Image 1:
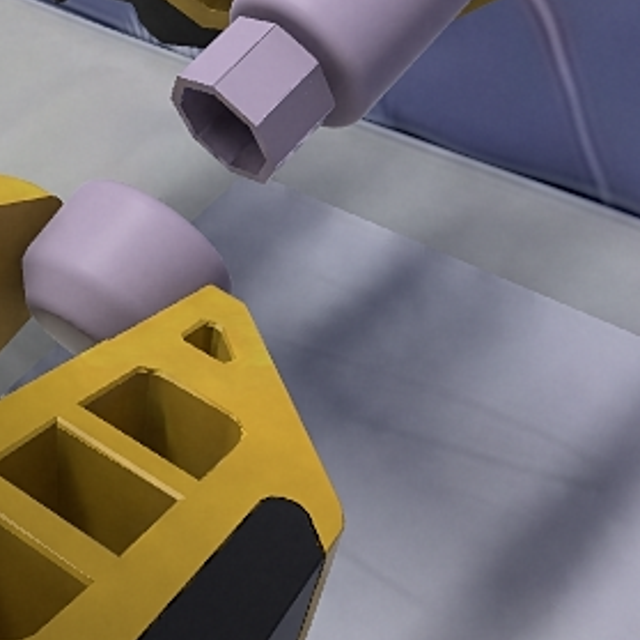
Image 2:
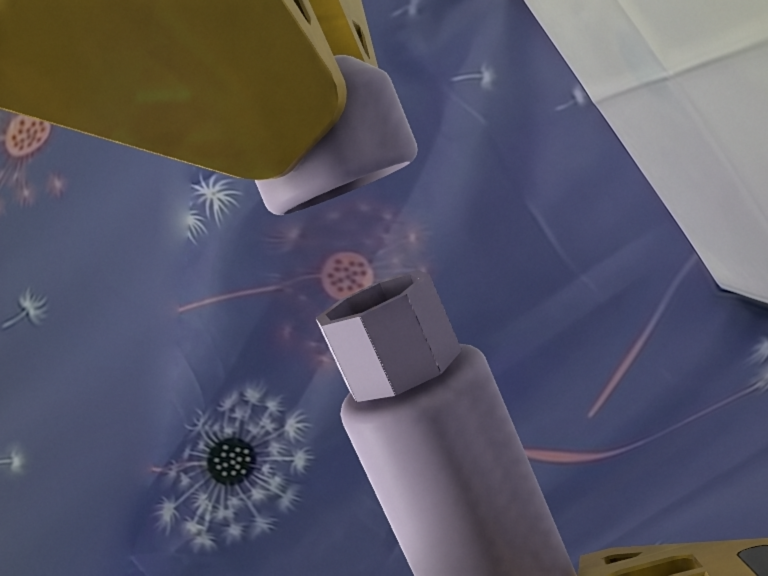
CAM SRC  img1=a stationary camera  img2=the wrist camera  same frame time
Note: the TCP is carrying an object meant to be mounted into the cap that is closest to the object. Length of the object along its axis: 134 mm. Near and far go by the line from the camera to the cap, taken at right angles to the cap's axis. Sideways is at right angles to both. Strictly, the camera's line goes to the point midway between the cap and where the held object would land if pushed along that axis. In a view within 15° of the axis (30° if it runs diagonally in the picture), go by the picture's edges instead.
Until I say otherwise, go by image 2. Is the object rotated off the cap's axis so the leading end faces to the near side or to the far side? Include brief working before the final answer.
If it were straight, the object would be seen about 95° from end-on
It's seen about 102° from end-on
Its back end leans 102 - 95 = 7° to the far side, so its leading end points to the near side
Answer: Near side

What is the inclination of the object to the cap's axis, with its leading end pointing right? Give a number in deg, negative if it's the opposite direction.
-1

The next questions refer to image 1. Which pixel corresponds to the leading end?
(221, 131)

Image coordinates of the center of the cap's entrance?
(160, 237)

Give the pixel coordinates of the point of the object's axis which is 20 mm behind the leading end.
(325, 27)

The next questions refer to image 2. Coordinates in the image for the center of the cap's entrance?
(346, 187)

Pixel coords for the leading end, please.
(371, 296)

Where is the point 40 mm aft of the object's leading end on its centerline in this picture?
(481, 544)

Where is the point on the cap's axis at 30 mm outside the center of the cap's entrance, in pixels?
(431, 393)

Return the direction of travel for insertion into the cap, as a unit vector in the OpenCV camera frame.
[-0.38, -0.92, -0.07]

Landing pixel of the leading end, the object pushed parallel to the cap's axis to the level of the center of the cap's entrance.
(329, 194)

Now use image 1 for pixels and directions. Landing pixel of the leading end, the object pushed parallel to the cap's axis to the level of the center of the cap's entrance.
(150, 223)

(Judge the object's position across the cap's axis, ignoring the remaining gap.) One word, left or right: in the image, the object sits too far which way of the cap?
left

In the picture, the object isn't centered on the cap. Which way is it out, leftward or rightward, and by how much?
Leftward, 1.9 mm
